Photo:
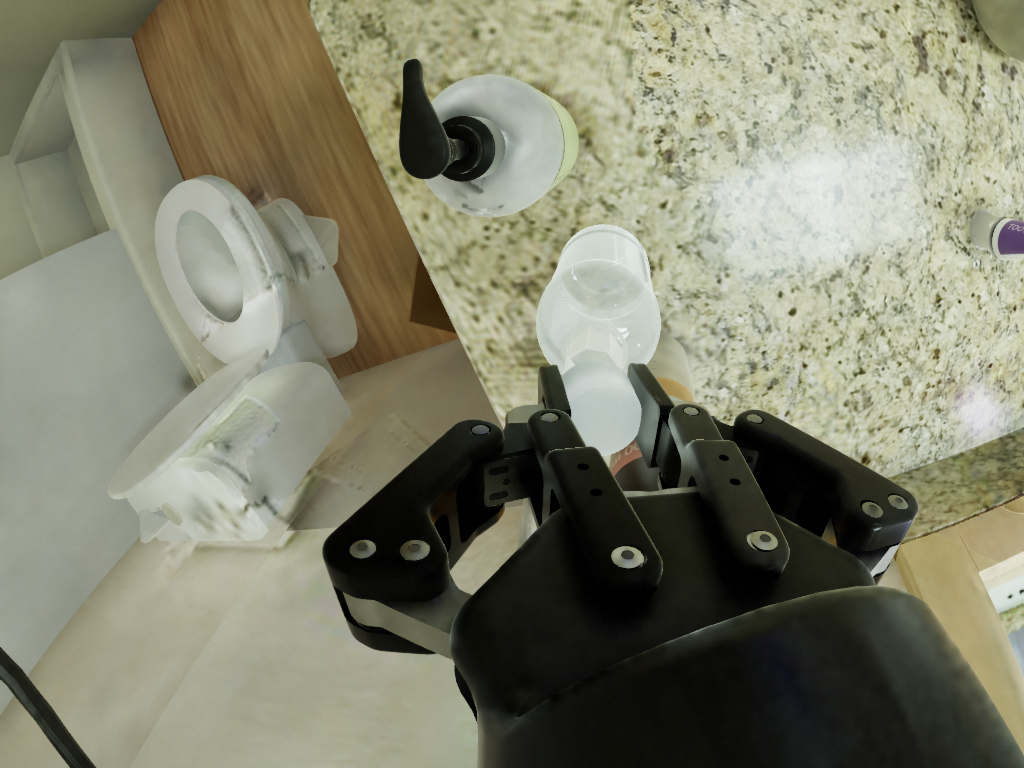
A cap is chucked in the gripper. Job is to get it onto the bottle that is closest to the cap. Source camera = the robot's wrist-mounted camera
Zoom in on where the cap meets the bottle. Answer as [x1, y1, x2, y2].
[510, 310, 660, 460]
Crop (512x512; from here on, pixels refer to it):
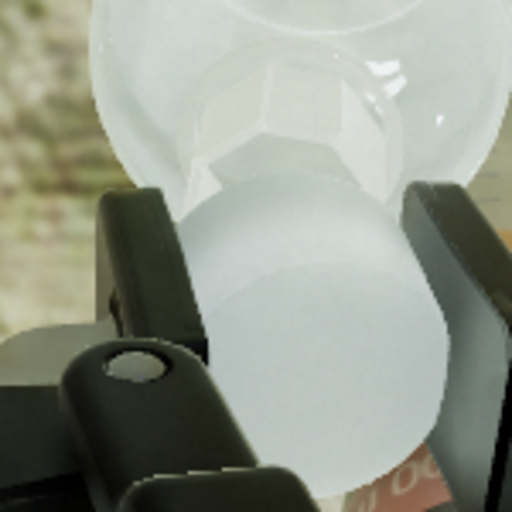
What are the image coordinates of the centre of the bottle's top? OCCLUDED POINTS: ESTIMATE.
(281, 214)
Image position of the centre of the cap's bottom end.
(281, 293)
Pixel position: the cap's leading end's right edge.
(412, 293)
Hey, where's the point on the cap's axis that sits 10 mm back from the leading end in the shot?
(299, 343)
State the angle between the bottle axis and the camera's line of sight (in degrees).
29
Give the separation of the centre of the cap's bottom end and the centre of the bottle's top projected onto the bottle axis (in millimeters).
14.5
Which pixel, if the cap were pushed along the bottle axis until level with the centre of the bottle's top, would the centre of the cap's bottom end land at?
(289, 227)
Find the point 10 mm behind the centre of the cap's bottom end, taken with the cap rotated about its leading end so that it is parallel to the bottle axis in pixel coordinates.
(275, 344)
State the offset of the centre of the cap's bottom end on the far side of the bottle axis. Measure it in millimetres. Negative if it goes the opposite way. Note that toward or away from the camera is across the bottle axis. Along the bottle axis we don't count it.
+1.5
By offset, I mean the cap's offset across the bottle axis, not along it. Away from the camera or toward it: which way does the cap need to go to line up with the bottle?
toward
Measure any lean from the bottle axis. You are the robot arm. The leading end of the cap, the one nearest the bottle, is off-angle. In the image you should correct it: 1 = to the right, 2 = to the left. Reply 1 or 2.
1
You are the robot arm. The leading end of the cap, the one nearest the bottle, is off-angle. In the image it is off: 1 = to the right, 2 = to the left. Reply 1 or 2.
2
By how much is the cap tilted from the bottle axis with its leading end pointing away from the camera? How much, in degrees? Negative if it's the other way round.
+2
